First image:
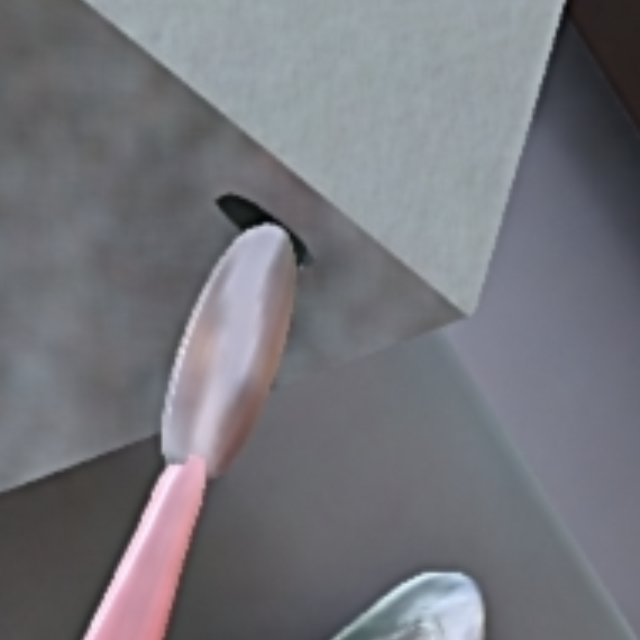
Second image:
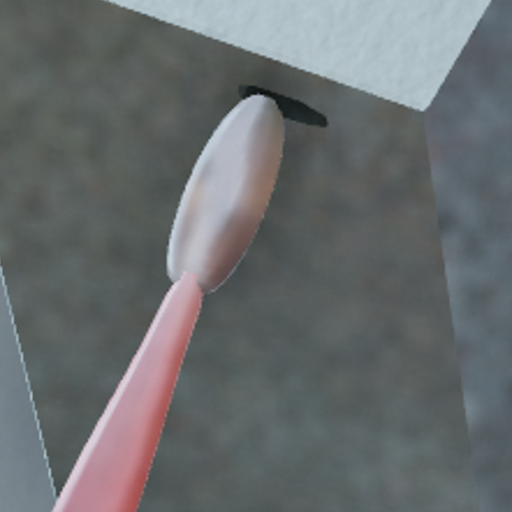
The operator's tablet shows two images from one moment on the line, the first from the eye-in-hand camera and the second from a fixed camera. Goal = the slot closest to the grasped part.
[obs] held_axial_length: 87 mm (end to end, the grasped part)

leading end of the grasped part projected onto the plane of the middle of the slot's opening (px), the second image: (272, 88)
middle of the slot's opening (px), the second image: (282, 106)
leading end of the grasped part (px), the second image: (265, 100)
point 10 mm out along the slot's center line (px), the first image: (219, 359)
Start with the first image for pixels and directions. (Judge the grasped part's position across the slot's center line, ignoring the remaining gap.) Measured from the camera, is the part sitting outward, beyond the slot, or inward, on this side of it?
Inward
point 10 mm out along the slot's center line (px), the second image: (223, 205)
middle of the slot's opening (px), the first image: (266, 231)
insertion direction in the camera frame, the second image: [0.45, -0.75, 0.49]
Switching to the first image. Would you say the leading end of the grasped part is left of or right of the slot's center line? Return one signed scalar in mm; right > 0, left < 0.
+0.5
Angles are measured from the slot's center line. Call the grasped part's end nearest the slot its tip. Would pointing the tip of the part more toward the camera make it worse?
Yes
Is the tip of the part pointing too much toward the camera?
Yes
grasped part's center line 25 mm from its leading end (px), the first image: (138, 605)
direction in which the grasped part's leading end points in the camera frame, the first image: [0.30, -0.89, 0.35]
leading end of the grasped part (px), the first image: (274, 231)
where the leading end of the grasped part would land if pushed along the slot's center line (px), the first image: (280, 215)
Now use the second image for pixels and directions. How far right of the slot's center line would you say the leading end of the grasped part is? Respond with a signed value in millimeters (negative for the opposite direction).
-1.4
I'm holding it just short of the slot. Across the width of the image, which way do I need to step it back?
To the right.
